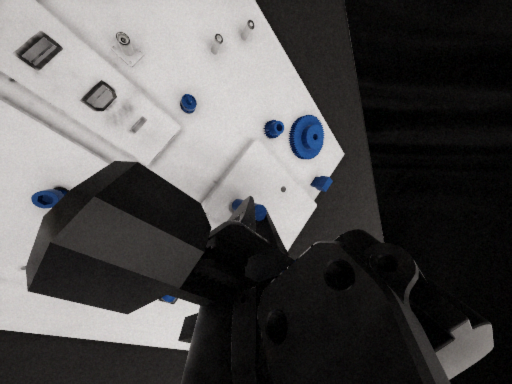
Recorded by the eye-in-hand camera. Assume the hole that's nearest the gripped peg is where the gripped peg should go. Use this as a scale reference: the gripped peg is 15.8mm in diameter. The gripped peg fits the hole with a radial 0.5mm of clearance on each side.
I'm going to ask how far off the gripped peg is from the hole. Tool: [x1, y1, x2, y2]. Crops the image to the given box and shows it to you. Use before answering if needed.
[210, 150, 310, 250]
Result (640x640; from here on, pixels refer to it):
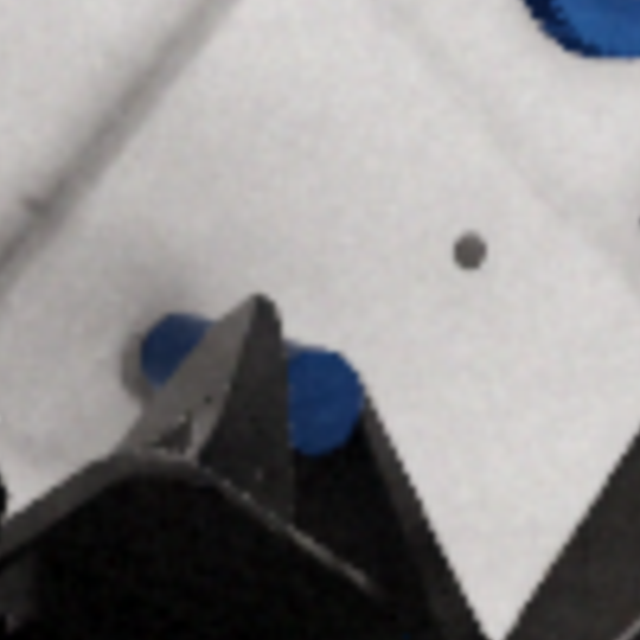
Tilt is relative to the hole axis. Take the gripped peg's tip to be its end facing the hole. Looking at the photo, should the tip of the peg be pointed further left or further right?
It should be pointed further right.
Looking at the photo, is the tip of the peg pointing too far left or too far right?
It's pointing too far left.
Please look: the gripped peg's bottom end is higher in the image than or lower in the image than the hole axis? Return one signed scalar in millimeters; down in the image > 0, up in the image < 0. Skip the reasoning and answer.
-3
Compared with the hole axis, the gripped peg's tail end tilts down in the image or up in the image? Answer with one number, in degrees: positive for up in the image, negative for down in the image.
6
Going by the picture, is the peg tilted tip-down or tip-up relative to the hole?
tip-down
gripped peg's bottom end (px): [178, 354]
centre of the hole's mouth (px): [163, 365]
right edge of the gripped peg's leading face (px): [216, 348]
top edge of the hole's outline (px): [162, 321]
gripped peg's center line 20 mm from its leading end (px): [227, 371]
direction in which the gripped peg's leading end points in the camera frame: [-0.51, -0.07, 0.86]
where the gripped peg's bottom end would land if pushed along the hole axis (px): [171, 349]
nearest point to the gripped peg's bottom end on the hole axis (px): [170, 370]
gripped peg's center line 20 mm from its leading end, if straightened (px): [221, 384]
